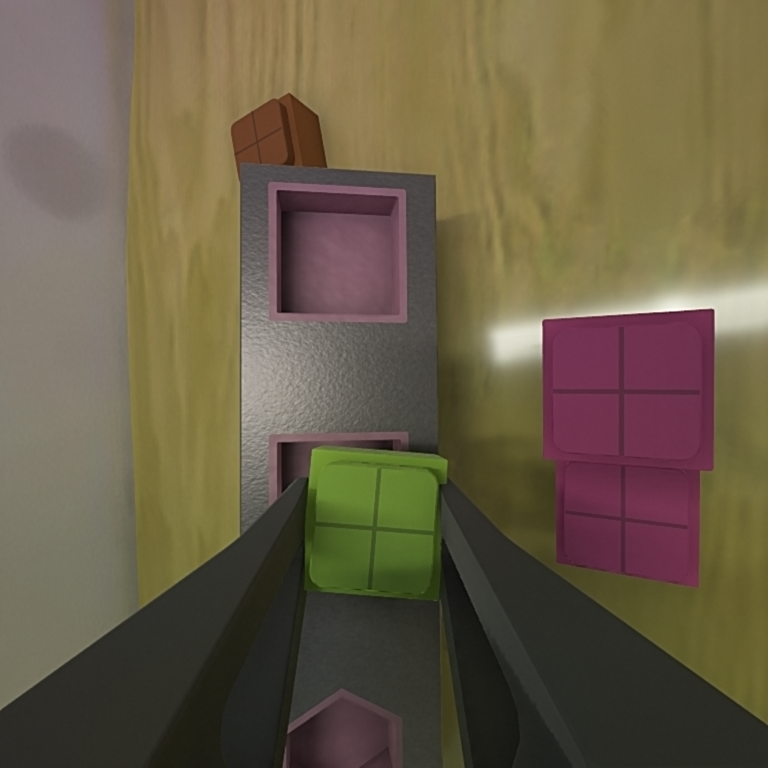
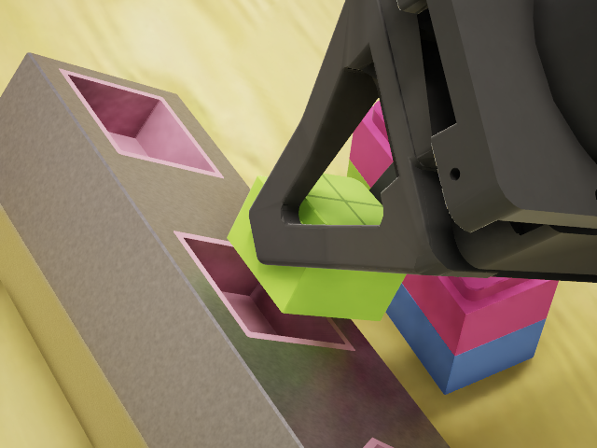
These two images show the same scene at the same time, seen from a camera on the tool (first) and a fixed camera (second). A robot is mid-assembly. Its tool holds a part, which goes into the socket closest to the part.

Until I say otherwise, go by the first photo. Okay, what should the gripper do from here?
Tilt the part's back end 7° to the right and 4° toward the bottom of the picture, pivoting on its leading end. Roll it 5° anticlockwise, as seen from its back end. Shift the part 9 mm to the left. Then guide it straight in.

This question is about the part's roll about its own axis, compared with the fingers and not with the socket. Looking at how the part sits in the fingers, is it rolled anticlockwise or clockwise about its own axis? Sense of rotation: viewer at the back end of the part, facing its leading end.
clockwise

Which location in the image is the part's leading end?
(374, 508)

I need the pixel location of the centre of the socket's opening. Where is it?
(340, 502)

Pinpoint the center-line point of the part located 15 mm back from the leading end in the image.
(374, 519)

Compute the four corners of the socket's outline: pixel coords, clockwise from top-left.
(276, 441), (401, 439), (402, 561), (277, 569)

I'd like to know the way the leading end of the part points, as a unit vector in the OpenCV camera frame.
[-0.02, 0.10, 1.00]

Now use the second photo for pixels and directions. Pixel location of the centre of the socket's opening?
(265, 291)

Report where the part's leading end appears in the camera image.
(303, 279)

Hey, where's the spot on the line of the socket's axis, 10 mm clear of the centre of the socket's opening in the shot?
(286, 261)

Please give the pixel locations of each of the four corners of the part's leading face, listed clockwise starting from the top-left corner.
(226, 236), (322, 248), (381, 321), (282, 313)

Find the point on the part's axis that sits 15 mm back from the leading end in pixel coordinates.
(328, 231)

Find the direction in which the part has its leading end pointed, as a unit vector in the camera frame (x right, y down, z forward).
[-0.42, 0.81, 0.40]

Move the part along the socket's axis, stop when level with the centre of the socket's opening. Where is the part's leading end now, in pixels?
(290, 296)

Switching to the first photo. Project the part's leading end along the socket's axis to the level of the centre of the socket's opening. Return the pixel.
(372, 503)

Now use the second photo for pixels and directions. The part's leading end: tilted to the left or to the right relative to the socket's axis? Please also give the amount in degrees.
right, 7°

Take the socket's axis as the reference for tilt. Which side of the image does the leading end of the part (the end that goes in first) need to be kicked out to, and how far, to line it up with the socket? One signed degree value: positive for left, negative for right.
7°
